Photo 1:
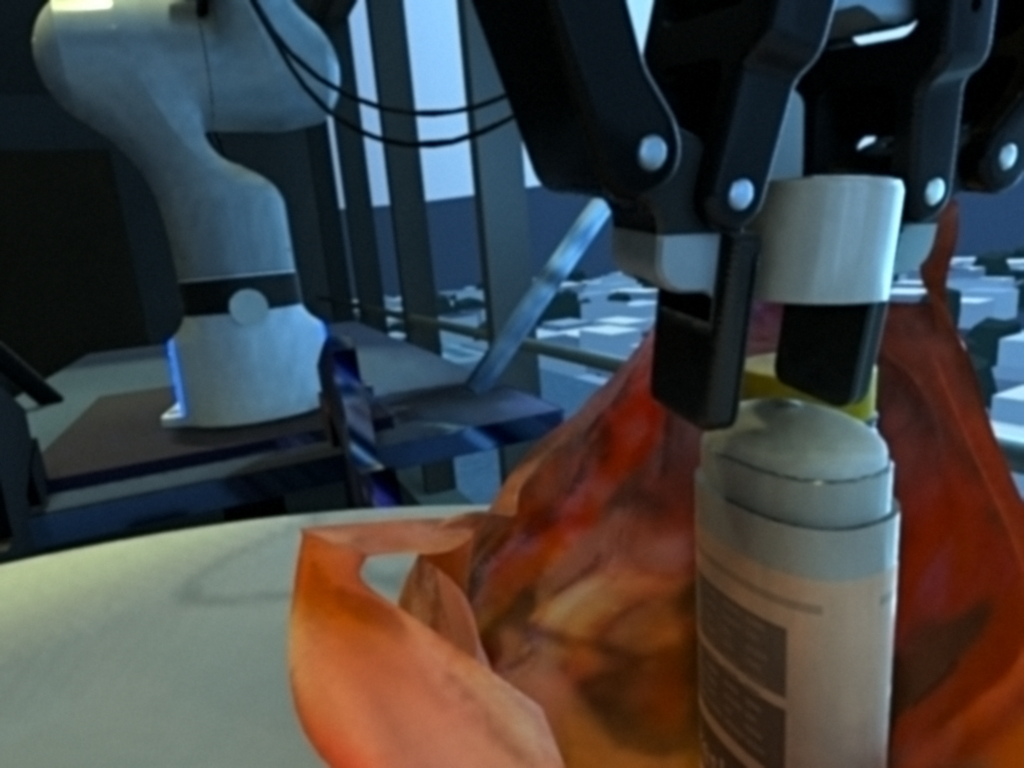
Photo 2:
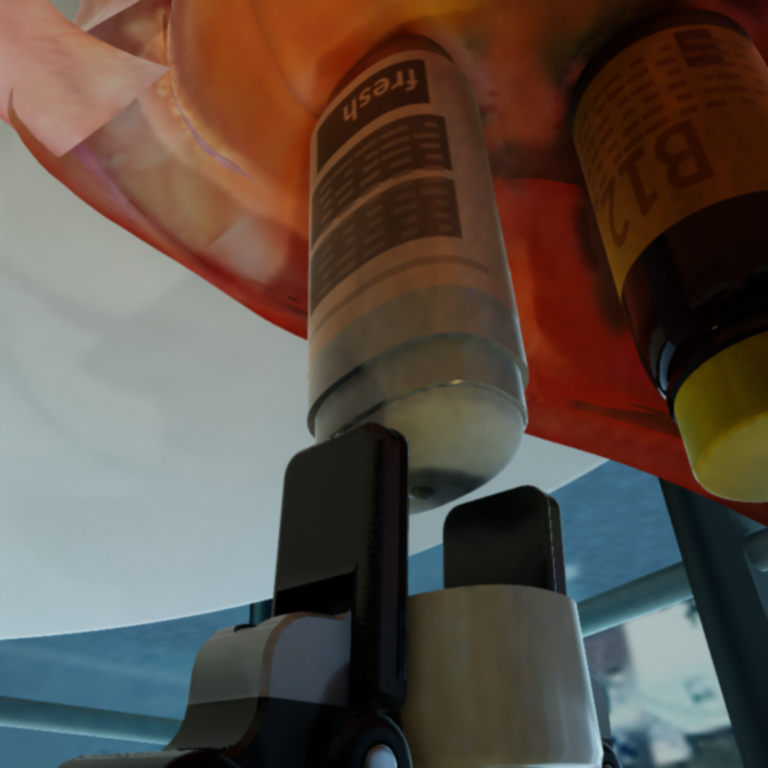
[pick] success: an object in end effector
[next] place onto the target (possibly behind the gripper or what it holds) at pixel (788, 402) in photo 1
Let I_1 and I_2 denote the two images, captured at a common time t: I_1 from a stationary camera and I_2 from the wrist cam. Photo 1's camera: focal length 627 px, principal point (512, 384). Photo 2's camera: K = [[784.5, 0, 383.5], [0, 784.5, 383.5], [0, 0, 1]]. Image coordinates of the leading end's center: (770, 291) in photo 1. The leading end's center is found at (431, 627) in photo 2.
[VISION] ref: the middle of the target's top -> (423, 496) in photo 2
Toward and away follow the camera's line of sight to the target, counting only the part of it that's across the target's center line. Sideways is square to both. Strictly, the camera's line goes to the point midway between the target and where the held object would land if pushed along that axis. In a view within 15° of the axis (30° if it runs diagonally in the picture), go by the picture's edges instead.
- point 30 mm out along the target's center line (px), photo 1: (790, 258)
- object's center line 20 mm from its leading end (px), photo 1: (780, 189)
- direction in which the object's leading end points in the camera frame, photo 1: [0.00, 0.97, 0.25]
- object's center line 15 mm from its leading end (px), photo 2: (441, 737)
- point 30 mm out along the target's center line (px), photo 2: (439, 677)
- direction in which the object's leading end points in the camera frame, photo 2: [-0.06, -0.86, 0.51]
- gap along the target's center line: 2.38 cm
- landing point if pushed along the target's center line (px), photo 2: (418, 485)
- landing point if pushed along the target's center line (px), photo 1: (769, 403)

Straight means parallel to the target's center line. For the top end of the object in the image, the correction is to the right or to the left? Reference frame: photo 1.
left

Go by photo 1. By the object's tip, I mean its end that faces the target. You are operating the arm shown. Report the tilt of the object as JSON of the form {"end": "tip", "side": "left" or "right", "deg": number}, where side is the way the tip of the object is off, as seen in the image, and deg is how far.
{"end": "tip", "side": "left", "deg": 5}
